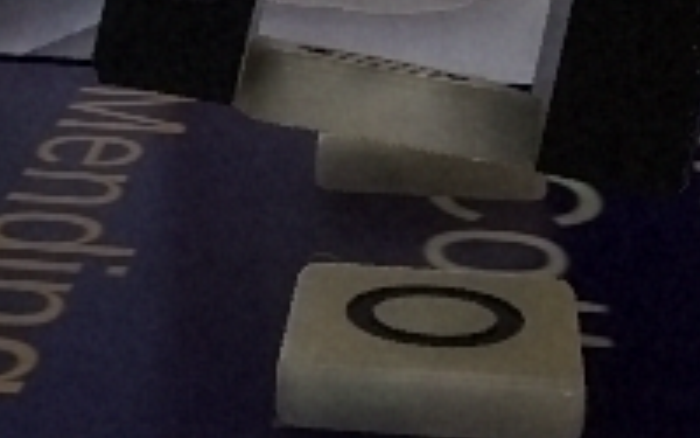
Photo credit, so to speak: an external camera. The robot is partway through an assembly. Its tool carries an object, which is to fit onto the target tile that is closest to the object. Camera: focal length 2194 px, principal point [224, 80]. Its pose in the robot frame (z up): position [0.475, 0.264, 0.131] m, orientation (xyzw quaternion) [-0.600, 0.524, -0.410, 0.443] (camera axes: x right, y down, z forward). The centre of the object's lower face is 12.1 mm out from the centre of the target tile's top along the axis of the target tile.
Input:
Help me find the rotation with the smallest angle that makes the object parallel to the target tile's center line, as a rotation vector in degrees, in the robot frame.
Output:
[-8, -13, 0]

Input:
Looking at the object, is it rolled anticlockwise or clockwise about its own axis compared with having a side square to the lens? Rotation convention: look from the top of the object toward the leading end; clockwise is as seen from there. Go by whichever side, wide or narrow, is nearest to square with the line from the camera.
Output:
Anticlockwise

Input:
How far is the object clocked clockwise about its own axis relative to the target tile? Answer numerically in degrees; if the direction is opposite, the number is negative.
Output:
-13

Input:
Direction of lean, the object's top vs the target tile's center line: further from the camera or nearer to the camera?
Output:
Further

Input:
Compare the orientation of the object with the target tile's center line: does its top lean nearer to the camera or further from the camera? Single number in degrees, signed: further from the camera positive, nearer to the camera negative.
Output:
+13

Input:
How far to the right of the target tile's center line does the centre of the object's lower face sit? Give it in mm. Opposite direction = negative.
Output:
-5

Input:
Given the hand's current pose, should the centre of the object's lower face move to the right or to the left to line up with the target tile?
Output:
Right

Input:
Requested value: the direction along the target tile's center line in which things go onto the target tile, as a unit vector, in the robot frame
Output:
[0.00, 0.00, -1.00]

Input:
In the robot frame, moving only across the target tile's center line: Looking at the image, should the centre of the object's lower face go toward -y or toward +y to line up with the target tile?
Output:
-y

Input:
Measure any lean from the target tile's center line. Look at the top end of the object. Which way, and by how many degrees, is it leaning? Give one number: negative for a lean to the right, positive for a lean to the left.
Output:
-8°

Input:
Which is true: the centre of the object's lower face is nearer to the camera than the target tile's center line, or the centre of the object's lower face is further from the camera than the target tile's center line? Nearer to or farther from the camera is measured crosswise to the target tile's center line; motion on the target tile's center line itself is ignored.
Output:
Further
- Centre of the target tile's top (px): [433, 315]
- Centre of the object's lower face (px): [370, 129]
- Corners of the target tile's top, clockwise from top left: [298, 255], [576, 273], [589, 385], [273, 362]
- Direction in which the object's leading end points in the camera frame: [-0.19, 0.98, 0.06]
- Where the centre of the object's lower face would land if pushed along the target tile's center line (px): [362, 303]
